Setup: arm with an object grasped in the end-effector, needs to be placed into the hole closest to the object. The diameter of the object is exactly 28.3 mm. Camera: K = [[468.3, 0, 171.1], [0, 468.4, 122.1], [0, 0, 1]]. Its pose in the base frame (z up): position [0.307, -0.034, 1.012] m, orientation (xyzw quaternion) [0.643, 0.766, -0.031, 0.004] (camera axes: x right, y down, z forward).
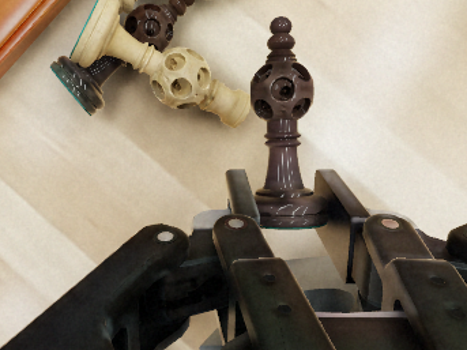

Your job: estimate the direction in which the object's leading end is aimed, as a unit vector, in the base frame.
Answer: [0.98, 0.20, 0.00]
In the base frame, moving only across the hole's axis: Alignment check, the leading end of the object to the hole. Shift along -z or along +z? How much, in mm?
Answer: 5.3 mm +z
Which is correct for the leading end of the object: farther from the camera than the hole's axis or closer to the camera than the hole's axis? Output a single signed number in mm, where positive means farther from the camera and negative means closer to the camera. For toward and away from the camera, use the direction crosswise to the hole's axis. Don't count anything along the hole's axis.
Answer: 5.4
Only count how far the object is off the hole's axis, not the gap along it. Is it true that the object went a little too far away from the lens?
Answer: Yes
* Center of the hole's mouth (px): (307, 307)
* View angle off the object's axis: 80°
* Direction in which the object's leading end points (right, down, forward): [0.02, 1.00, -0.04]
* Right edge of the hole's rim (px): (354, 297)
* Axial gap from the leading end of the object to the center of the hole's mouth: 26.6 mm
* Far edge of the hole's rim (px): (302, 290)
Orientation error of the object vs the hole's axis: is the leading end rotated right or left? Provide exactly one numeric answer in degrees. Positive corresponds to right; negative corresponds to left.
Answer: -14
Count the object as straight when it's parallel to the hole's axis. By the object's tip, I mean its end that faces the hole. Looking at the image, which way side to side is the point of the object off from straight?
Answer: Left
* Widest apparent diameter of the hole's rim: 94 px
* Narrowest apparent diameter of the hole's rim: 37 px
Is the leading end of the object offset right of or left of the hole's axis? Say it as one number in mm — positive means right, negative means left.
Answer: 0.6
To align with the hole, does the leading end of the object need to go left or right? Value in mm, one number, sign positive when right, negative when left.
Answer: -0.6
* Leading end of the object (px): (284, 222)
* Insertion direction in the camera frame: [0.27, 0.96, -0.05]
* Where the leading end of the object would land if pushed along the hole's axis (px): (307, 300)
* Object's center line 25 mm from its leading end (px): (281, 147)
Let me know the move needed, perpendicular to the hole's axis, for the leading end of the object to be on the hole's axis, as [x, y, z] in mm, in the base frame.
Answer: [0.6, -1.2, 5.3]
